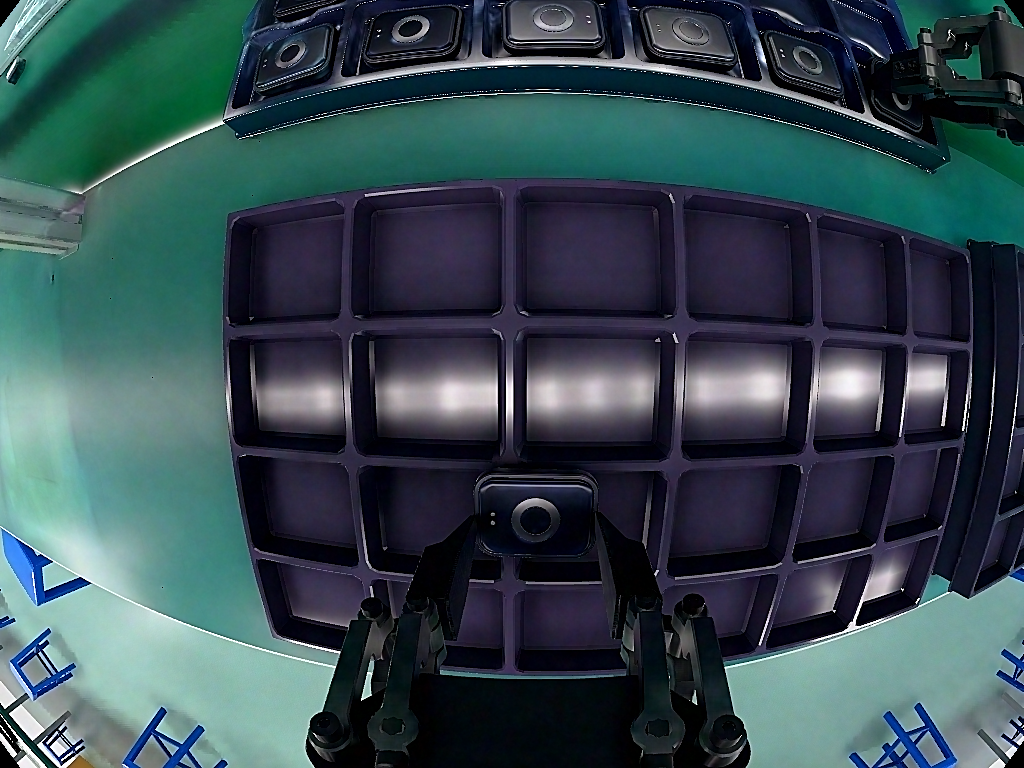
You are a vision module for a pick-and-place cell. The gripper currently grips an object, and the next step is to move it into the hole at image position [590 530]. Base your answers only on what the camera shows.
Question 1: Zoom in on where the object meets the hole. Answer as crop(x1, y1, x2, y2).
crop(310, 270, 790, 750)
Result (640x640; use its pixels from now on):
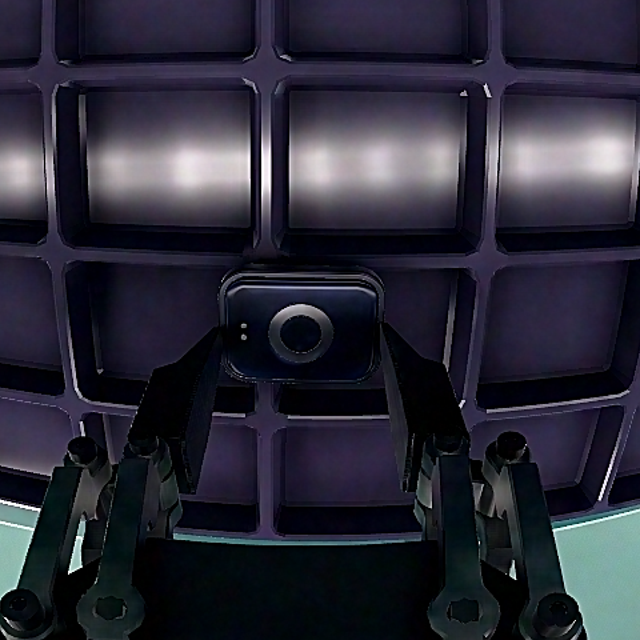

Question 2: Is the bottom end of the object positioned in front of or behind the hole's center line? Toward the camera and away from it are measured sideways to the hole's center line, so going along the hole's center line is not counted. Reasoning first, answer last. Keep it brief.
Leading end at [301, 320], hole at [374, 347]
Gap along the axis ≈ 2.9 mm
Pushed straight in, it lands at [301, 317]
Its miss has a component of 40.3 px toward the viewer
Scale that way ≈ 2.72 px/mm
Offset = 40.3 / 2.72 = 14.8 mm
So: in front

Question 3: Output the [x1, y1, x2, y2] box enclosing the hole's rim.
[271, 266, 480, 417]

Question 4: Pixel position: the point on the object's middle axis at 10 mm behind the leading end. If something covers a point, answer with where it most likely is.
[300, 333]

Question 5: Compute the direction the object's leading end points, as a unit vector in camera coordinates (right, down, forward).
[0.07, -0.11, 0.99]

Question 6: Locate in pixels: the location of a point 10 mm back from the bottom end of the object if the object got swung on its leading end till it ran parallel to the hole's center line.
[301, 333]

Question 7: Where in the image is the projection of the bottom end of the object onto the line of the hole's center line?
[375, 351]

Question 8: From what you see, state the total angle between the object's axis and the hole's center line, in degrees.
0 degrees
